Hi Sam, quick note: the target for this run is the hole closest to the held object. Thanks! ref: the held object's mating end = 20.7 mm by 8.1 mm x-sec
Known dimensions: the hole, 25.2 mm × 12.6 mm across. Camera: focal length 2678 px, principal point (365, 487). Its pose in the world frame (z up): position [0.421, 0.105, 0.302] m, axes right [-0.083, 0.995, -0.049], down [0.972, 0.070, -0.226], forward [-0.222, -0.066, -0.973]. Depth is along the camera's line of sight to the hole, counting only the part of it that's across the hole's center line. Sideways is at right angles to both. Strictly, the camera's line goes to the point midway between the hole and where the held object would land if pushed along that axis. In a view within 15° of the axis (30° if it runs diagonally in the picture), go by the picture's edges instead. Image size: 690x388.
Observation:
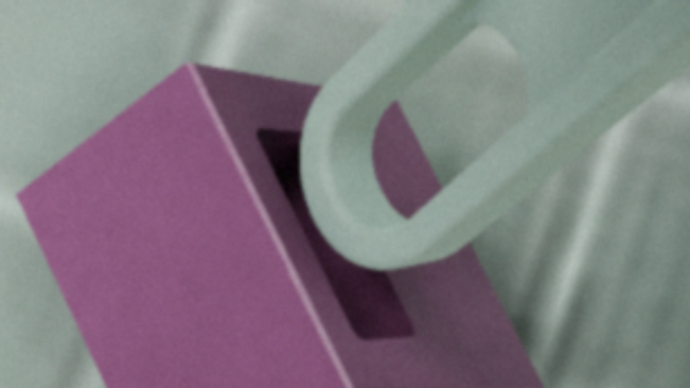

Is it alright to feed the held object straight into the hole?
No. Tilt the held object's tail end 5 deg toward the bottom of the picture and 11 deg further from the camera, pivoting on its leading end. Move the held object 3.4 mm further from the camera. Then guide it straight in.

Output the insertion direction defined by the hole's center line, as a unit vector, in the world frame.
[0.43, -0.74, -0.52]

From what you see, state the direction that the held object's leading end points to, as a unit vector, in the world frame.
[0.37, -0.62, -0.69]

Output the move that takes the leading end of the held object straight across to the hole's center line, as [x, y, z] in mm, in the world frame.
[-0.8, 1.8, -3.2]
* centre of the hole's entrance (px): (336, 233)
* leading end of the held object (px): (333, 216)
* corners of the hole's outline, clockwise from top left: (250, 124), (316, 134), (420, 340), (357, 339)
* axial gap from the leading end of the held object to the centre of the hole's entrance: 2.4 mm
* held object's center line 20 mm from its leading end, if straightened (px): (487, 106)
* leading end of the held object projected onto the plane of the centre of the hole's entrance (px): (315, 229)
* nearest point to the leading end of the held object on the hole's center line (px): (354, 220)
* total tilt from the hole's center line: 12 deg
